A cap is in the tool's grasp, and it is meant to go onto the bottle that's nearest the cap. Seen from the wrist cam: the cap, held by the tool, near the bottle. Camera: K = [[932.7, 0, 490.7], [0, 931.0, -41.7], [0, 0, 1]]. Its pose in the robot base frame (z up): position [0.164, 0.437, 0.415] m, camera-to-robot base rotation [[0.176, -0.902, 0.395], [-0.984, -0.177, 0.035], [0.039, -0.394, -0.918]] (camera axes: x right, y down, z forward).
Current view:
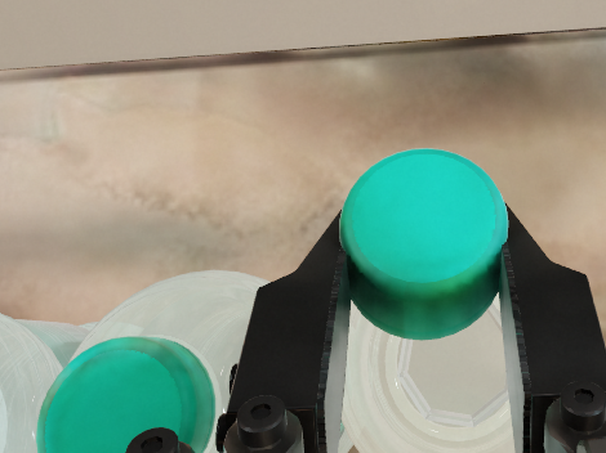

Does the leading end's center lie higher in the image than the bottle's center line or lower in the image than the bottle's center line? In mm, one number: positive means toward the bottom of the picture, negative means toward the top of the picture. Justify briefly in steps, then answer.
Leading end at (424, 261), bottle at (459, 359)
Gap along the axis ≈ 16.0 mm
Pushed straight on, it lands at (426, 269)
Its miss has a component of 89.9 px toward the top of the picture
Scale that way ≈ 5.2 px/mm
Offset = 89.9 / 5.2 = 17.3 mm
Final answer: -17.3
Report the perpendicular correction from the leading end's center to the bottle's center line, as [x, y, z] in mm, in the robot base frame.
[-15.8, -10.0, 0.0]
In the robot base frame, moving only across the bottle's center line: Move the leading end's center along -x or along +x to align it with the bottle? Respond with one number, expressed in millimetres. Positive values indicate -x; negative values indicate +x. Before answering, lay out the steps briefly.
Move right ≈ 7.1 mm, along [0.18, -0.98, 0.00]
Move toward the bottom of the picture ≈ 17.3 mm, along [-0.98, -0.18, 0.00]
x: 7.1 × 0.18 + 17.3 × -0.98 = -15.7 mm
Final answer: 15.7
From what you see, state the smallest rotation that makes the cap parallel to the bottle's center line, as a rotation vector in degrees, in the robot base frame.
[3, -22, 0]
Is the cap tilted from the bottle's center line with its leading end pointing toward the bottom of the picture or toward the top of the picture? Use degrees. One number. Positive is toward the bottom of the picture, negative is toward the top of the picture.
22
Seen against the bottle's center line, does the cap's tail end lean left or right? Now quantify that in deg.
Right, 1°
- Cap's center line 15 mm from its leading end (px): (424, 222)
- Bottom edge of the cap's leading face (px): (421, 341)
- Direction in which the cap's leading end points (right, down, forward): [-0.05, 0.71, 0.71]
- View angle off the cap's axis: 27°
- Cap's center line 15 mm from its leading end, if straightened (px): (422, 253)
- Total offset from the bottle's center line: 18.7 mm
